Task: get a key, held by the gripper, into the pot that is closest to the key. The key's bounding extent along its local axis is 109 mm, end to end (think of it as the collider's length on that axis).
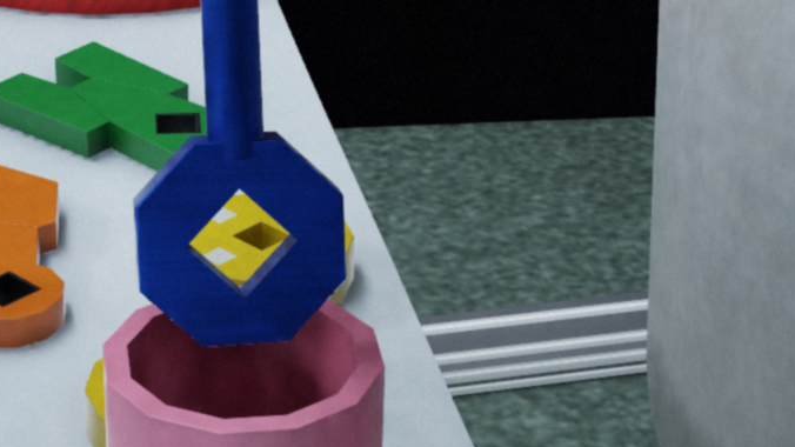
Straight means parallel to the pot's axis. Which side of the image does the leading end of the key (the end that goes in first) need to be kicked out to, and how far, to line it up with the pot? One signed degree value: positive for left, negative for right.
2°
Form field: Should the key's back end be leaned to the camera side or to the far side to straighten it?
The back end should be leaned 17° to the camera side.
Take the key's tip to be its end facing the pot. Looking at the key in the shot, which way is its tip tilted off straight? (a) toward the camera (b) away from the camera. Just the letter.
a
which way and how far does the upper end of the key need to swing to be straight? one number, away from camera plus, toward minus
-17°
